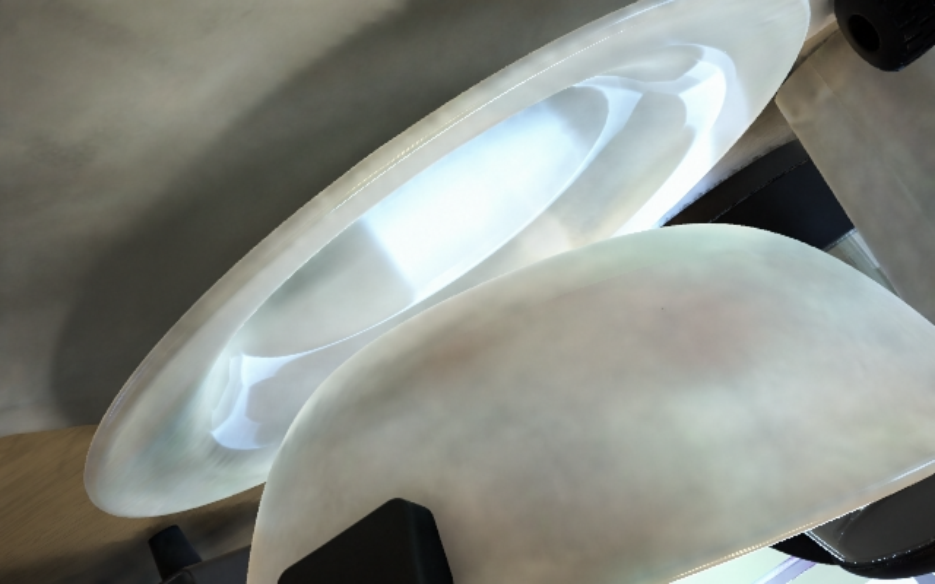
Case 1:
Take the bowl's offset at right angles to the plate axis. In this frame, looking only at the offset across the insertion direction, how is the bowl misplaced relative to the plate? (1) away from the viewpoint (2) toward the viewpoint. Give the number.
2
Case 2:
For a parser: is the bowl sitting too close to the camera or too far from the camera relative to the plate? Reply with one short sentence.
It is too close to the camera.
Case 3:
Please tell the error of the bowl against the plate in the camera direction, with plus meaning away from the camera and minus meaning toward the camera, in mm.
-16.8 mm
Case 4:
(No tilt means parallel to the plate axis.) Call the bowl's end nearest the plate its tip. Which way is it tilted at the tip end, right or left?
right
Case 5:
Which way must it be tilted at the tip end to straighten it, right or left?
left
